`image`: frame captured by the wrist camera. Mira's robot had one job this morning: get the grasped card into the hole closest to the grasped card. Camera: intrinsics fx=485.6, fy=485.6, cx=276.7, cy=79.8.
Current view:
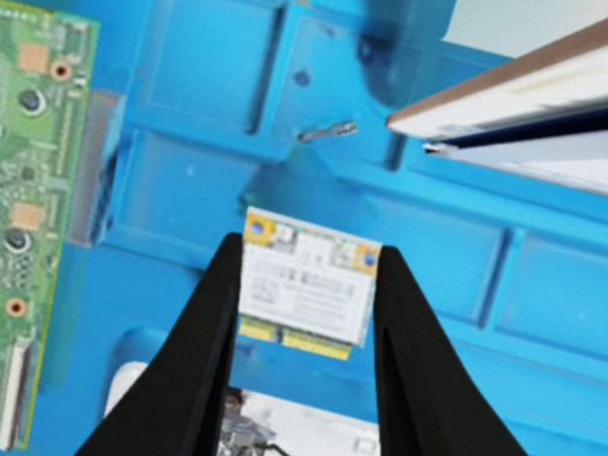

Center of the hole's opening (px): [307, 228]
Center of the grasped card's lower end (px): [304, 280]
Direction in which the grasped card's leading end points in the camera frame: [0.06, -0.14, 0.99]
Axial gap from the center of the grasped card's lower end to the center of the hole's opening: 27.0 mm
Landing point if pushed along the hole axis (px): [303, 234]

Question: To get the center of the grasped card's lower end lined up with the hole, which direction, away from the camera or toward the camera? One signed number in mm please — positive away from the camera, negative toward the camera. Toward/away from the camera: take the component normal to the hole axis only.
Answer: -2.0

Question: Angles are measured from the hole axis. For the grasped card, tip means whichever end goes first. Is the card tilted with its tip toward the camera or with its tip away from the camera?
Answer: It's tilted 4° with its tip toward the camera.

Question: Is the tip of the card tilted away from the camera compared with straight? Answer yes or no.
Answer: no
